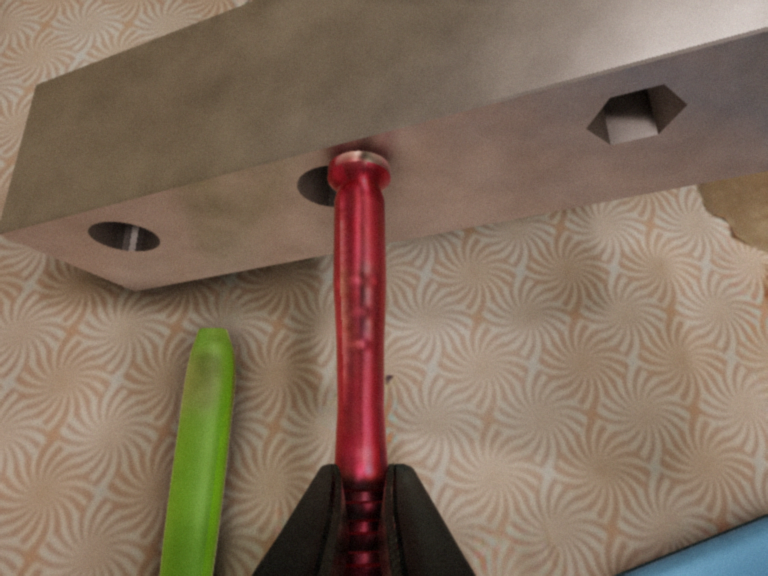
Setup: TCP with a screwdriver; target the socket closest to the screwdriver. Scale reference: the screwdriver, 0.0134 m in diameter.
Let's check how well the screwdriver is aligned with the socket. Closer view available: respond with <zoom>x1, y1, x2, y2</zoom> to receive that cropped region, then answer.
<zoom>230, 20, 540, 330</zoom>
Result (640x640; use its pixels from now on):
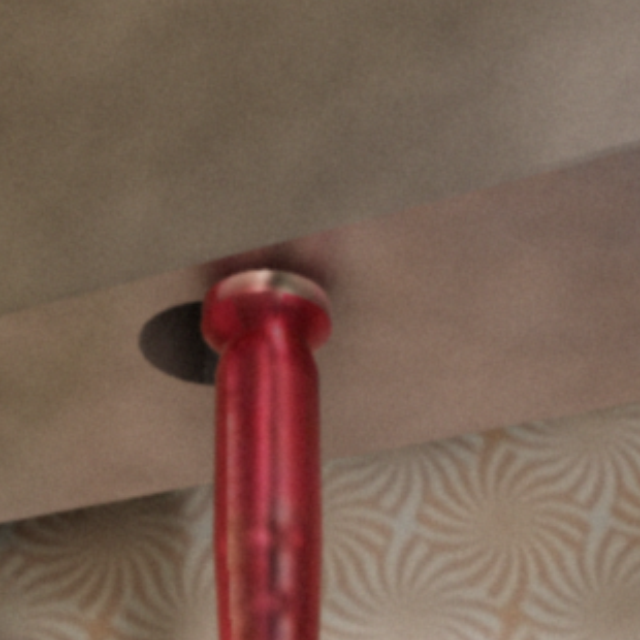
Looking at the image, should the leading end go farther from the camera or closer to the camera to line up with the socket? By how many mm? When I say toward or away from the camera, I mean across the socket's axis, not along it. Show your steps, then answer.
Leading end at [266, 301], socket at [219, 345]
Gap along the axis ≈ 0.8 mm
Pushed straight in, it lands at [266, 294]
Its miss has a component of 51.9 px closer to the camera
Scale that way ≈ 5.07 px/mm
Offset = 51.9 / 5.07 = 10.2 mm
=> farther, 10.2 mm
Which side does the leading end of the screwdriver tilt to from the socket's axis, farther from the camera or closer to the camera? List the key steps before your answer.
If it were straight, the screwdriver would be seen about 56° from end-on
It's seen about 55° from end-on
Its tail end leans 56 - 55 = 1° closer to the camera, so its leading end points farther from the camera
=> farther
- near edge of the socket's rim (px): [218, 300]
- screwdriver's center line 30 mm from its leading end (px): [268, 568]
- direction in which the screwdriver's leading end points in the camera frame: [-0.02, -0.92, 0.39]
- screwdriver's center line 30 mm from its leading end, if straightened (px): [267, 571]
